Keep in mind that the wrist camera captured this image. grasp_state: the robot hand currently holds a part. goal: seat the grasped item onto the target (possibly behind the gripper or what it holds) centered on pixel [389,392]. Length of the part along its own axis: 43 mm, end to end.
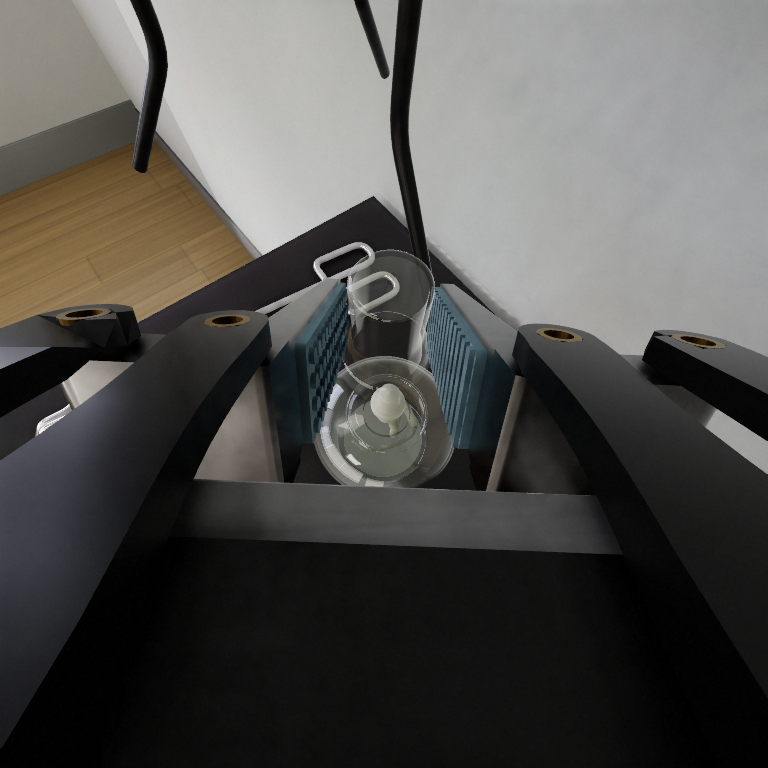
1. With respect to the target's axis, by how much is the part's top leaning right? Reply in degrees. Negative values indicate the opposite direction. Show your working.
Bottom at (386, 350)
30 mm back along its center line: (389, 304)
If it were straight, that would be at (391, 305)
The difference has a component of 1.5 px left
At about 3.34 px/mm, that's 1.5 / 3.34 = 0.4 mm
Its top leans asin(0.4 / 30) = 1° that way, so its bottom points right
So: -1
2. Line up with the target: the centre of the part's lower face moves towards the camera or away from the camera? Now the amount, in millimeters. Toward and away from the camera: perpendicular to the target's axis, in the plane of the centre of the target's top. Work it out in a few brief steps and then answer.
Bottom at (386, 350), target at (389, 392)
Gap along the axis ≈ 31.3 mm
Pushed straight on, it lands at (384, 379)
Its miss has a component of 11.6 px away from the camera
Scale that way ≈ 1.98 px/mm
Offset = 11.6 / 1.98 = 5.9 mm
So: towards, 5.9 mm
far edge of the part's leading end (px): (391, 312)
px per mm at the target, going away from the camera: 2.0
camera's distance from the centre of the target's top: 15.2 cm
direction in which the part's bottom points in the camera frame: [-0.02, 0.36, 0.93]
